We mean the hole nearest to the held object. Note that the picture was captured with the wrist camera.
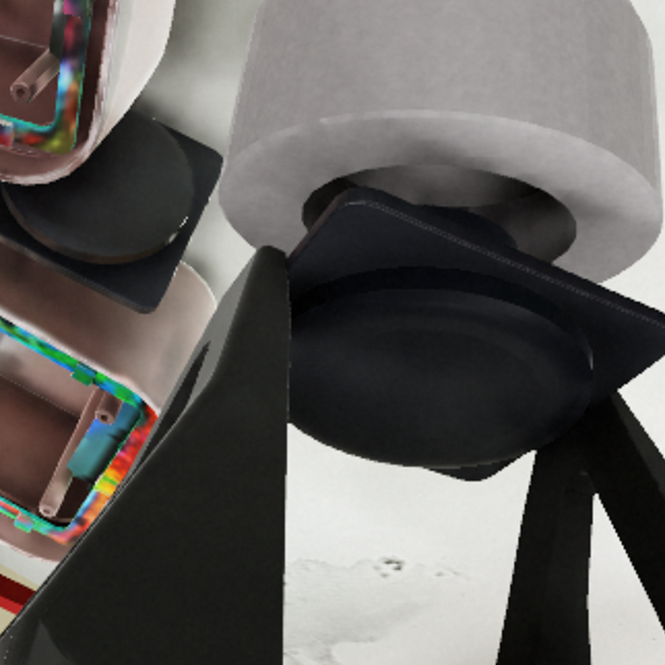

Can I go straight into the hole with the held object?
Not yet. Tilt the held object's tail end 18° farther from the camera, pivoting on its leading end. Then slide it straight in.
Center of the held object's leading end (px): (434, 263)
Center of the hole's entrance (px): (438, 230)
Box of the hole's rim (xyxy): [301, 164, 576, 281]
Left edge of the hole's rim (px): (301, 219)
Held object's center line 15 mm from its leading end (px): (429, 341)
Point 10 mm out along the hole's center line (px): (434, 288)
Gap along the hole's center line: 5.8 mm
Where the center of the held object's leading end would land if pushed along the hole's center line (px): (436, 230)
